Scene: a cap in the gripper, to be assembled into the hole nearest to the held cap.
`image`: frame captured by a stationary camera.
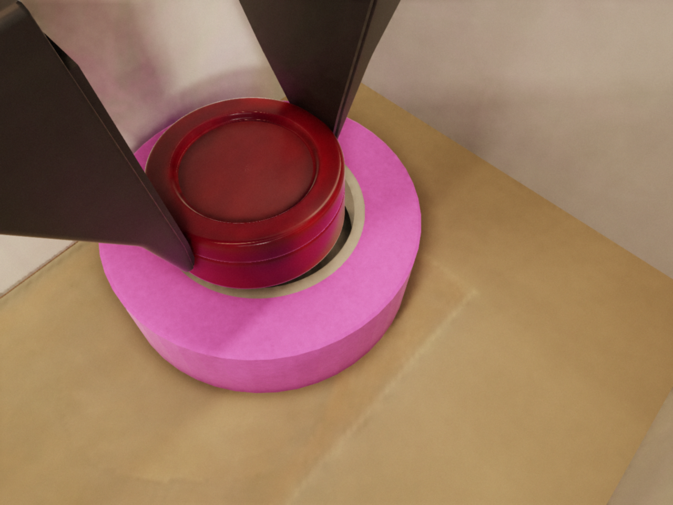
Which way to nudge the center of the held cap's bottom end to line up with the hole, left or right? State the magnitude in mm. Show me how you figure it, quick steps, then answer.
Bottom at (254, 210), hole at (263, 207)
Gap along the axis ≈ 2.0 mm
Pushed straight in, it lands at (254, 214)
Its miss has a component of 9.4 px left
Scale that way ≈ 4.02 px/mm
Offset = 9.4 / 4.02 = 2.3 mm
Final answer: 2.3 mm right

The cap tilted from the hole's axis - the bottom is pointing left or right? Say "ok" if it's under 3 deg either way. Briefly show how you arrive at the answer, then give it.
Bottom at (254, 210)
10 mm back along its center line: (249, 183)
If it were straight, that would be at (249, 183)
The difference has a component of 0.8 px left
At about 4.4 px/mm, that's 0.8 / 4.4 = 0.2 mm
Its top leans asin(0.2 / 10) = 1° that way, so its bottom points right
Final answer: ok

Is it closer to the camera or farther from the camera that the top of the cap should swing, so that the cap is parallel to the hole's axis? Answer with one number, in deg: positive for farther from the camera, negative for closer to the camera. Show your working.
Bottom at (254, 210)
10 mm back along its center line: (249, 183)
If it were straight, that would be at (249, 183)
The difference has a component of 0.4 px farther from the camera
At about 3.36 px/mm, that's 0.4 / 3.36 = 0.1 mm
Its top leans asin(0.1 / 10) = 1° that way, so its bottom points closer to the camera
Final answer: -1

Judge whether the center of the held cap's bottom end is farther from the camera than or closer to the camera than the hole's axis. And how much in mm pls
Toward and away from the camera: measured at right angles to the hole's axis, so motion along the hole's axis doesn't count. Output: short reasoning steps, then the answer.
Bottom at (254, 210), hole at (263, 207)
Gap along the axis ≈ 2.0 mm
Pushed straight in, it lands at (254, 214)
Its miss has a component of 6.4 px closer to the camera
Scale that way ≈ 3.19 px/mm
Offset = 6.4 / 3.19 = 2.0 mm
Final answer: 2.0 mm closer

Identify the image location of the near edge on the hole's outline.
(275, 286)

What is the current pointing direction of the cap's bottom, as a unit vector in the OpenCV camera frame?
[-0.02, 0.54, 0.84]

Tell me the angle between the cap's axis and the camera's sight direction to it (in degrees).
38
